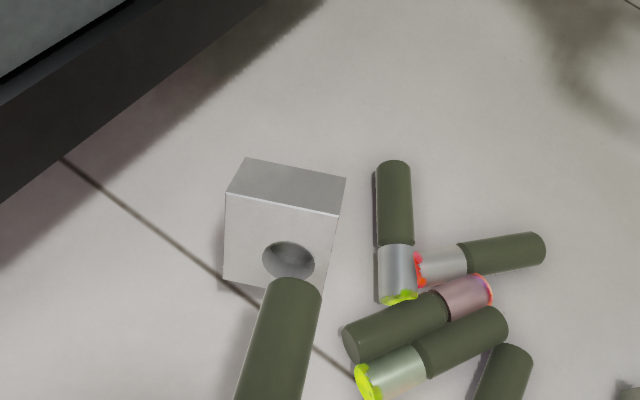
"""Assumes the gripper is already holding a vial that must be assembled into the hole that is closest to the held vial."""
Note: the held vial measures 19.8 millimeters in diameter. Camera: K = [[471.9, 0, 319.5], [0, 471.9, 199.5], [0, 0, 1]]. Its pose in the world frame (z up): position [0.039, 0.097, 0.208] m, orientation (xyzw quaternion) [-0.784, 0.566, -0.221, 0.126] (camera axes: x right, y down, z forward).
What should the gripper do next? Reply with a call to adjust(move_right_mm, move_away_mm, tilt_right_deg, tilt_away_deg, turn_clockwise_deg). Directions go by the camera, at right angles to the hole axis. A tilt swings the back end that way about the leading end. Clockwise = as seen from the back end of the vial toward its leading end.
adjust(-5.4, 10.0, -1, -16, 0)
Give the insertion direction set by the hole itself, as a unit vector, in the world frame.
[0.90, 0.00, -0.43]
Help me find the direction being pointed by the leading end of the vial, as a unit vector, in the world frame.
[0.99, 0.03, -0.17]
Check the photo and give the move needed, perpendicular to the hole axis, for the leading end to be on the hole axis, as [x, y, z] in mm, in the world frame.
[-4.5, 4.7, -9.4]
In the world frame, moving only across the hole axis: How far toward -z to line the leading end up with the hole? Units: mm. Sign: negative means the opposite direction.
9.4
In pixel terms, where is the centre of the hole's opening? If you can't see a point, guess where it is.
(288, 262)
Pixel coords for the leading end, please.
(295, 290)
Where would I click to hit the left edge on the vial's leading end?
(268, 283)
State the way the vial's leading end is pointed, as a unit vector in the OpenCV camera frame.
[0.19, -0.76, 0.63]
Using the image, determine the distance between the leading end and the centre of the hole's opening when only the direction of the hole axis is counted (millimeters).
23.1
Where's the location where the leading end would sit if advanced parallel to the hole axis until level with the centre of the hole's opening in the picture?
(306, 247)
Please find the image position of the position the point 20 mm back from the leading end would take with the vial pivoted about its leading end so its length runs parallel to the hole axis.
(283, 336)
